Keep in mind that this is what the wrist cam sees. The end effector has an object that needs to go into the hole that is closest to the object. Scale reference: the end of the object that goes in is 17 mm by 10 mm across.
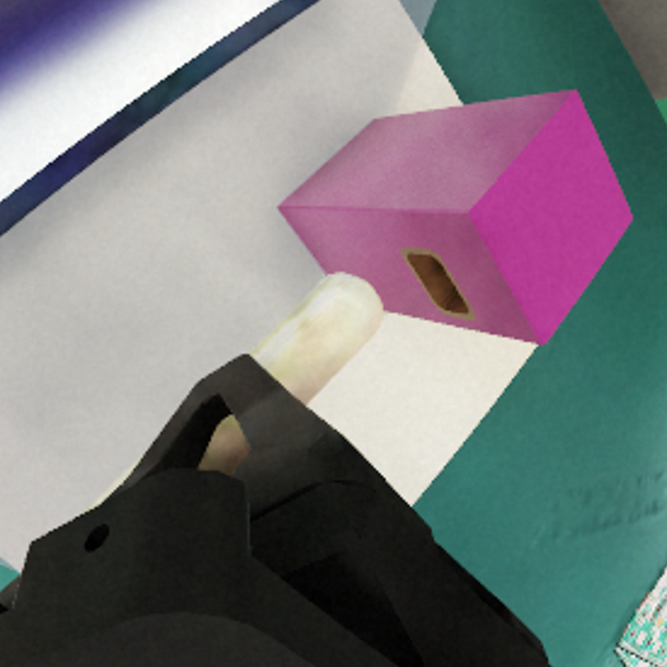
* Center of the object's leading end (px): (368, 288)
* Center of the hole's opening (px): (438, 284)
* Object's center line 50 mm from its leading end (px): (212, 442)
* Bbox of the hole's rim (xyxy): [402, 252, 473, 315]
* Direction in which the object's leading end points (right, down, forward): [0.68, -0.65, 0.32]
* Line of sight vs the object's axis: 73°
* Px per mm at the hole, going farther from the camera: 1.8
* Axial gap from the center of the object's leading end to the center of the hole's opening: 13.0 mm
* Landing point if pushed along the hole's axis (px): (402, 251)
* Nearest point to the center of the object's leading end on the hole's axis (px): (404, 321)
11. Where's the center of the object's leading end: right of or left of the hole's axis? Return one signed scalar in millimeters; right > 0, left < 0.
-11.5
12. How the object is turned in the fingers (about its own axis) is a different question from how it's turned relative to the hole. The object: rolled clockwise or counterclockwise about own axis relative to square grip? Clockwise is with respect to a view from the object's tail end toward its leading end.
Clockwise
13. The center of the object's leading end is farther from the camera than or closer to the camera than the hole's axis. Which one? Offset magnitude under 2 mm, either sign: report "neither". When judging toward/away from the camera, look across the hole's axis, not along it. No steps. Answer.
neither
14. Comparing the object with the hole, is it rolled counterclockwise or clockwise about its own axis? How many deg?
Clockwise, 7°
